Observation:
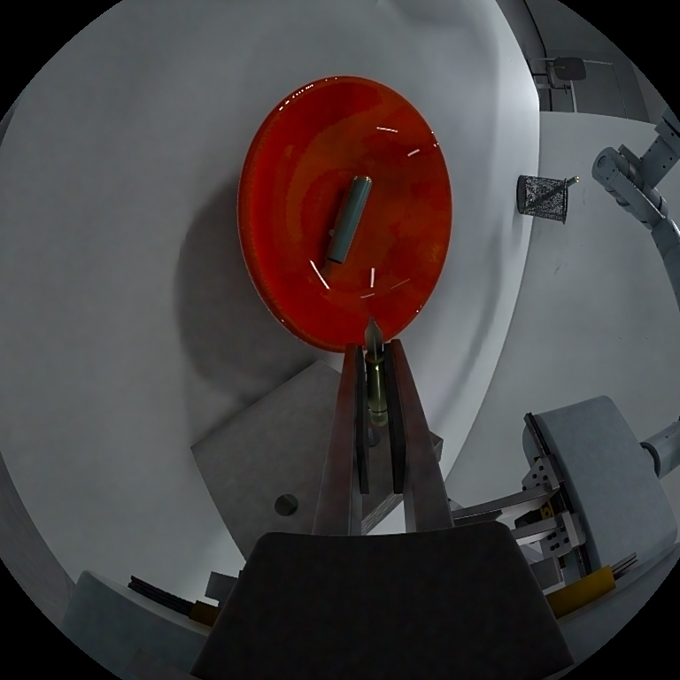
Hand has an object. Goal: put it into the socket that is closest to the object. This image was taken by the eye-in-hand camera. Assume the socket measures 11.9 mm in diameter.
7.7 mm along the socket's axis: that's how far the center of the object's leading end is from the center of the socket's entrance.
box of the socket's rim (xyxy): [358, 428, 381, 447]
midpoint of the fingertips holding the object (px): (375, 370)
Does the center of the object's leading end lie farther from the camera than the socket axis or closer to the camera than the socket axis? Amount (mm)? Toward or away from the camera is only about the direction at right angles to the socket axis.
farther, 3.9 mm
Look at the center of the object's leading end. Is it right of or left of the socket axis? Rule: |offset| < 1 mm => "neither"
right
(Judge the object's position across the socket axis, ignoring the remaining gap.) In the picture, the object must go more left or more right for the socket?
More left
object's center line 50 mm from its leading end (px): (373, 337)
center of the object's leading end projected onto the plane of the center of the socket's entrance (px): (381, 428)
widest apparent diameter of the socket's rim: 24 px
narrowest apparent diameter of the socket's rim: 19 px
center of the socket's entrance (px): (369, 437)
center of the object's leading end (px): (379, 420)
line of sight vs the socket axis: 34 degrees
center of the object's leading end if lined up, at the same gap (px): (367, 429)
